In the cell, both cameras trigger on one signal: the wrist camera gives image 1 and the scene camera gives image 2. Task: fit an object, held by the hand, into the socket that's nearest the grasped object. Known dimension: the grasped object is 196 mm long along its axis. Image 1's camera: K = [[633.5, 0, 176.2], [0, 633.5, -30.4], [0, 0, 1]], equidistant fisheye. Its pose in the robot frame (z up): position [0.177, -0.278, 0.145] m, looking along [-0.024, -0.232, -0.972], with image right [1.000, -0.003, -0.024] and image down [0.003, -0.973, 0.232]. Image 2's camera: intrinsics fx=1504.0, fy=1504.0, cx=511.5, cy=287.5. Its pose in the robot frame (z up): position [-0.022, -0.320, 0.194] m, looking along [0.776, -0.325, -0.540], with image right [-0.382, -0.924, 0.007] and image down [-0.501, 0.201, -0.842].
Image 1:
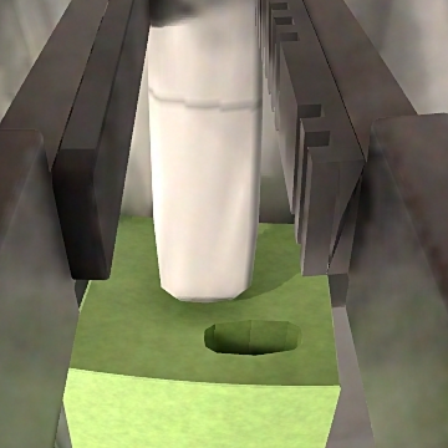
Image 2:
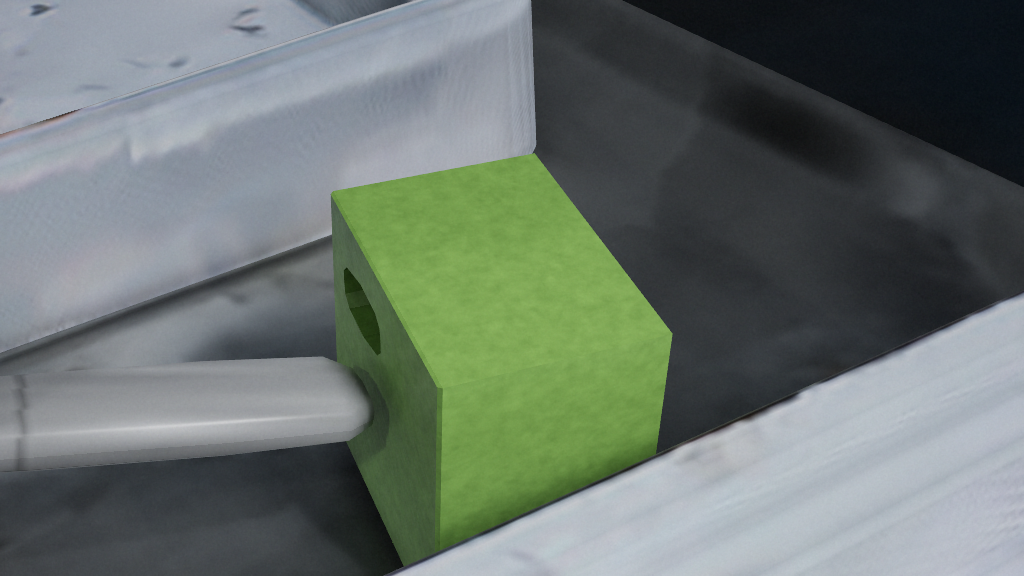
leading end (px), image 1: (206, 294)
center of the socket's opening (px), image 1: (253, 337)
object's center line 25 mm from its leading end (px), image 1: (207, 221)
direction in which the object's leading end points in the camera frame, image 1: [0.02, 0.91, 0.42]
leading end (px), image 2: (365, 395)
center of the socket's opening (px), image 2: (361, 310)
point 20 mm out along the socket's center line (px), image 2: (250, 334)
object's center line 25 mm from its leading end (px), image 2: (224, 406)
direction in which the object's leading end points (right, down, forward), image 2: [0.90, -0.04, 0.44]
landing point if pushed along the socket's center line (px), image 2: (382, 392)
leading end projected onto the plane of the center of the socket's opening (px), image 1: (205, 304)
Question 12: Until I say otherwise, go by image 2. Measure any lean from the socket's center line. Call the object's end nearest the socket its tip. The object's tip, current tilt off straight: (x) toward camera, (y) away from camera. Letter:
y
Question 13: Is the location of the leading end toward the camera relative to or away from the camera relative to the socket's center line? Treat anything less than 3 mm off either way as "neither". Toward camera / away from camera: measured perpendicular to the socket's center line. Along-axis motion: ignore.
neither
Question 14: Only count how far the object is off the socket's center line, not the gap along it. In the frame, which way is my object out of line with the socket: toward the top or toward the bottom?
bottom
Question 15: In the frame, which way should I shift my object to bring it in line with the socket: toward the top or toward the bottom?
top
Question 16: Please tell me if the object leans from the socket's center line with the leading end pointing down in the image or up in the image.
down
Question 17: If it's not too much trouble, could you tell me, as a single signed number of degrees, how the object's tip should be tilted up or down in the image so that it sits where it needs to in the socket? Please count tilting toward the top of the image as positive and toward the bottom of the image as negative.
+9°
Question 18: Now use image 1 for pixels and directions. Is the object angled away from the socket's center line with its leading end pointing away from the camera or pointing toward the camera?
away
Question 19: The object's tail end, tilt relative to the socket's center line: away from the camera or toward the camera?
toward
